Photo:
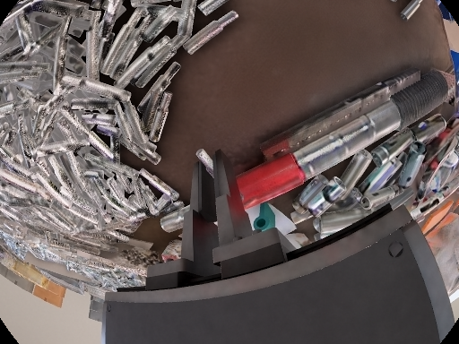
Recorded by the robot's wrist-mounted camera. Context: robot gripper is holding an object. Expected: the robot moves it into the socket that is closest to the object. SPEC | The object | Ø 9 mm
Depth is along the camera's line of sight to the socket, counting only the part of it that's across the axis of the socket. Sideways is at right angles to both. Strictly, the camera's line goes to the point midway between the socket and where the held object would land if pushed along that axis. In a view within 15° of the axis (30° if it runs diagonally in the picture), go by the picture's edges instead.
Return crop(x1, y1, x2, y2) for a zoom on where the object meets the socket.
crop(180, 160, 280, 260)
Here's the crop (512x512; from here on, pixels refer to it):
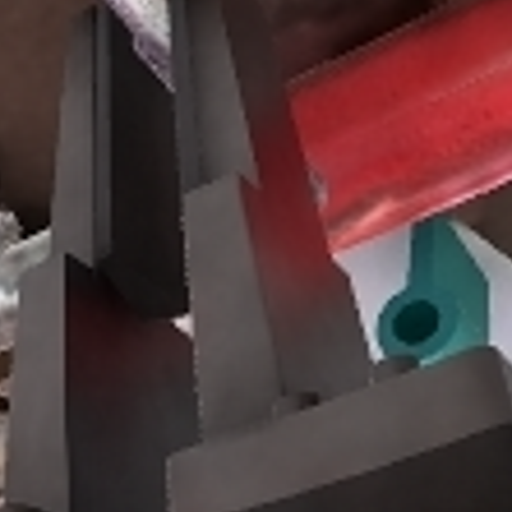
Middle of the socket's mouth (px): (416, 322)
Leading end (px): (304, 200)
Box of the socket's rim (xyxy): [392, 299, 440, 344]
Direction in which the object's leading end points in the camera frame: [0.50, 0.64, 0.58]
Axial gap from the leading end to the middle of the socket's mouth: 48.2 mm
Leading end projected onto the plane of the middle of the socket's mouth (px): (415, 332)
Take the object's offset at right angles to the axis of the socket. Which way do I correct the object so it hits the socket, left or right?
right
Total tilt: 1.4°
